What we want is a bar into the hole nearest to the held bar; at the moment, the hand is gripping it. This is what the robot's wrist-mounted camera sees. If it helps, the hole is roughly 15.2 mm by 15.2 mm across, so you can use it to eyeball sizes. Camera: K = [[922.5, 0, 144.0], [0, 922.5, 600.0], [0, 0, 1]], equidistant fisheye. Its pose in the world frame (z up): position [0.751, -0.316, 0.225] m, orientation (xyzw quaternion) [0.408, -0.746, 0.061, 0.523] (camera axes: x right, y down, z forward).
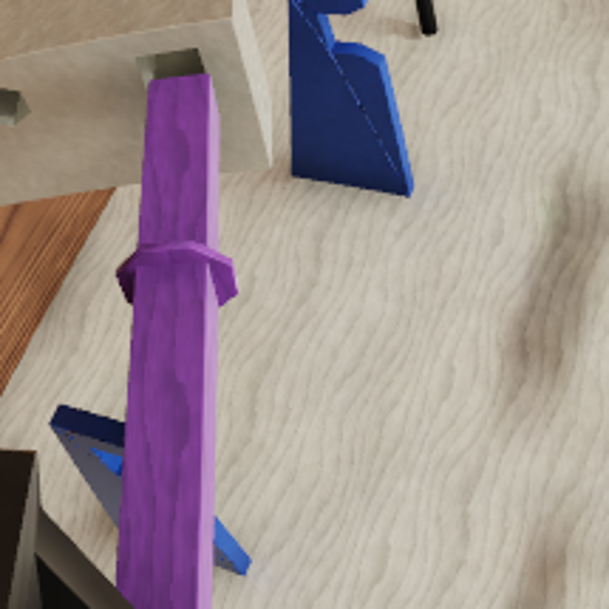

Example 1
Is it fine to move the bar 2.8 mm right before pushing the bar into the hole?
No. That move goes the wrong way. Twist the bar 3 degrees counterclockwise, as seen from its back end. Shift the bar 2.8 mm left. Then slide it straight in.

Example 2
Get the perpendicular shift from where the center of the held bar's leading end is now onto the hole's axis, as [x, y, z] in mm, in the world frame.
[0.1, 1.3, -2.5]

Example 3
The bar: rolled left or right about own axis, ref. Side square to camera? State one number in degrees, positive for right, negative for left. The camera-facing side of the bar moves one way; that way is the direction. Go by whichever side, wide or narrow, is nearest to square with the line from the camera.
-12

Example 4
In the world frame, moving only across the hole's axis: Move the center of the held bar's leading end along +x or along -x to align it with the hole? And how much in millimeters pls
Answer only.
0.1 mm +x

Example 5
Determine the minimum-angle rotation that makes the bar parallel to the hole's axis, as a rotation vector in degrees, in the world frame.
[-1, -1, 0]

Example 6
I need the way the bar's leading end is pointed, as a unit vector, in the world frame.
[0.43, -0.81, -0.41]

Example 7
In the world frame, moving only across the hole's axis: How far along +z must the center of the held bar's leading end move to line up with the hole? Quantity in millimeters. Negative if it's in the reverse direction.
-2.5

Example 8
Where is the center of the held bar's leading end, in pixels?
(184, 97)

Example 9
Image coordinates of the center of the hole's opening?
(174, 75)

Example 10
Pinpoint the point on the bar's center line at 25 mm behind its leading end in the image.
(181, 172)

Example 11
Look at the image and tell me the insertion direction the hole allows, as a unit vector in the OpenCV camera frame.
[0.07, -0.96, 0.28]

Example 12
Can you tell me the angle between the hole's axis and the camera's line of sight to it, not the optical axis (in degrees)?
41

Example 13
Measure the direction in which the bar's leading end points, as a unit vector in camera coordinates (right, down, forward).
[0.05, -0.96, 0.29]

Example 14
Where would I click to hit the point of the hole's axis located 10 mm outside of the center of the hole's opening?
(171, 102)

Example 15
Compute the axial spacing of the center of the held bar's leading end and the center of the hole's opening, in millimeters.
8.3

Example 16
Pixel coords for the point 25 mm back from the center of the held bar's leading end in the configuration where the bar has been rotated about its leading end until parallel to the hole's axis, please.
(179, 173)

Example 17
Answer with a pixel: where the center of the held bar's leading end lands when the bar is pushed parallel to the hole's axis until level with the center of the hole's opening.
(186, 75)
